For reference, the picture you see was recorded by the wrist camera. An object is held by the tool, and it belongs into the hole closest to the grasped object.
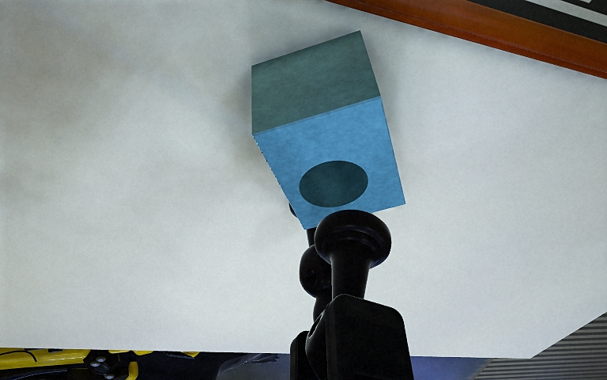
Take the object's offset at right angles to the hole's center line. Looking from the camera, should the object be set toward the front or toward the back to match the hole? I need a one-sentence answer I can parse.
It should be set toward the back.

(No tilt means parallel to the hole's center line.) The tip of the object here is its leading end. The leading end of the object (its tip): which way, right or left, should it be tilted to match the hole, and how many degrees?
Left, 11°

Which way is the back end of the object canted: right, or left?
It's canted left.

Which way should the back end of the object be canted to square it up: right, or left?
It should be canted right.

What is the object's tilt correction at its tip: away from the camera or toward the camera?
The tip needs 8° toward the camera.

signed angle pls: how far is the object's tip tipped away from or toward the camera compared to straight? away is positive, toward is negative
+8°

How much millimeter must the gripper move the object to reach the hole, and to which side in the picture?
4.0 mm to the left
